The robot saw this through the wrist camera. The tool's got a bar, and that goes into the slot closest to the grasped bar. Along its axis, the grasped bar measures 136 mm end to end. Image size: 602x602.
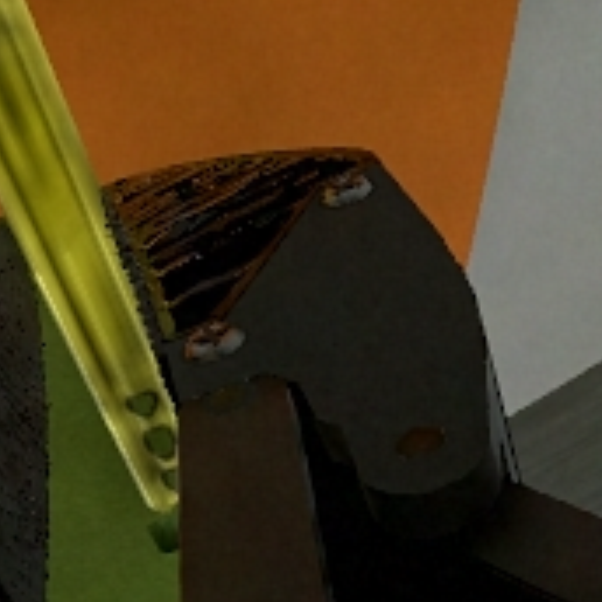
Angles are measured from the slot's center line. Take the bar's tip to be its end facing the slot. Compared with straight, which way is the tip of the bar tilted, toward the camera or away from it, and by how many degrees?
Toward the camera, 15°

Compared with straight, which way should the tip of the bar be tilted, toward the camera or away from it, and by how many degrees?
Away from the camera, 15°

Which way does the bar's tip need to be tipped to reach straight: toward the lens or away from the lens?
Away from the lens, by 15°.

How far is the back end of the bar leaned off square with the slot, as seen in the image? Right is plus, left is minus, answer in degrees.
-6°

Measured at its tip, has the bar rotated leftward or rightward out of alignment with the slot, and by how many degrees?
Rightward, 6°

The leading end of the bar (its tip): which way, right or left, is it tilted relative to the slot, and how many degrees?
Right, 6°

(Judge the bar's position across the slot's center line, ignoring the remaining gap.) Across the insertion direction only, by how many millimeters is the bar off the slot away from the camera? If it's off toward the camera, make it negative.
+2 mm
